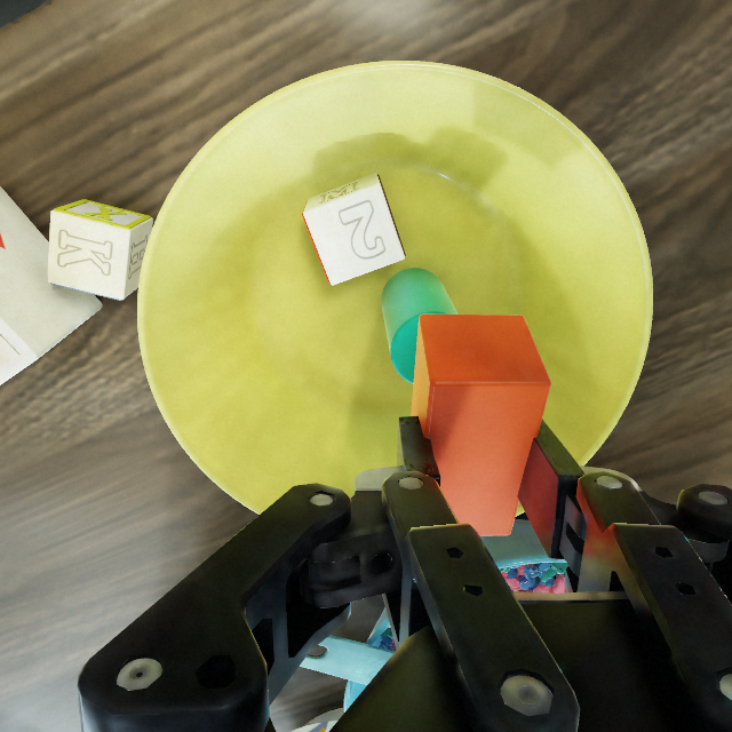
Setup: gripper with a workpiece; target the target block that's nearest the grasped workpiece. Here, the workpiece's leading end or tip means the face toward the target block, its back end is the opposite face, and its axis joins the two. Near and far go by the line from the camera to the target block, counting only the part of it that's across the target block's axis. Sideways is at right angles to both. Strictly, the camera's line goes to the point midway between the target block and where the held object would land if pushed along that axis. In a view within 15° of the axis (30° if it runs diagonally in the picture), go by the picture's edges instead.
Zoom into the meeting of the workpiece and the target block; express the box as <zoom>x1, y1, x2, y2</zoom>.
<zoom>320, 220, 660, 560</zoom>
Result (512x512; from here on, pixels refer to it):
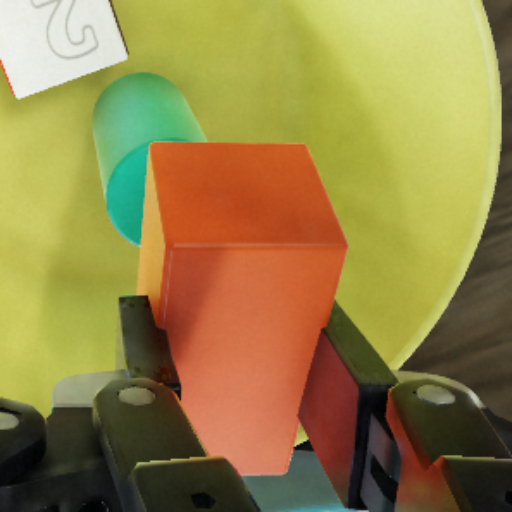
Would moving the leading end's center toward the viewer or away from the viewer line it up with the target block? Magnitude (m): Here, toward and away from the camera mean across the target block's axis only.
Toward, 0.0033 m
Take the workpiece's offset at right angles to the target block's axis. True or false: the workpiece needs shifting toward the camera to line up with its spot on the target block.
True
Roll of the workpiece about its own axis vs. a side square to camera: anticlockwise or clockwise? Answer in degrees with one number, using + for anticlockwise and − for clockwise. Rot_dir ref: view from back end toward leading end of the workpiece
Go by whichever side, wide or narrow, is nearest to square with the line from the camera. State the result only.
-15.1
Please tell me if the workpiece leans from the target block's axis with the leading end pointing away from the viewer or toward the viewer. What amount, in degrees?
Toward, 14.0 degrees
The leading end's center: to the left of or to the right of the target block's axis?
Right
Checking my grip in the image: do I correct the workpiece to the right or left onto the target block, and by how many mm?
Left, 3.7 mm
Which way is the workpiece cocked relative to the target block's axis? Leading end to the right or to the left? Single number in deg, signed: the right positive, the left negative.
6.0
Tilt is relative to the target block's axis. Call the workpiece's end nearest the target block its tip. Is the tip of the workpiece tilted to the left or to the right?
The tip is tilted to the right.
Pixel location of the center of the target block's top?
(167, 197)
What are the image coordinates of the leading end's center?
(209, 263)
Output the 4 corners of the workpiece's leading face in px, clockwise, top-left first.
(148, 138), (307, 139), (259, 364), (129, 364)
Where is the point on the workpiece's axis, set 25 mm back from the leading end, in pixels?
(229, 355)
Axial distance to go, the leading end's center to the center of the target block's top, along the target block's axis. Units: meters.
0.0313 m
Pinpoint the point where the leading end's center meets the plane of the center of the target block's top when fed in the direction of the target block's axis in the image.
(186, 204)
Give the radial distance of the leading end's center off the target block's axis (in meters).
0.0049 m
